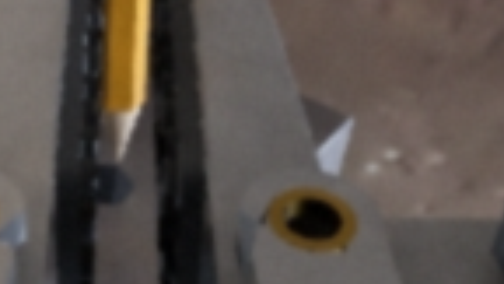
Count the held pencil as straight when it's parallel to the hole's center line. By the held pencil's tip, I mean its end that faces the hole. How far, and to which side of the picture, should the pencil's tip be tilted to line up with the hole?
5° to the left
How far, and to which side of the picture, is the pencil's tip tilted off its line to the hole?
5° to the right
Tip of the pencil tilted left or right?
Right
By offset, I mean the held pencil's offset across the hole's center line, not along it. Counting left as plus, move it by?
2 mm
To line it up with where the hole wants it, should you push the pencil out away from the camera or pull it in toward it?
Pull in
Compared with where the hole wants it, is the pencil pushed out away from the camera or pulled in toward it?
Pushed out
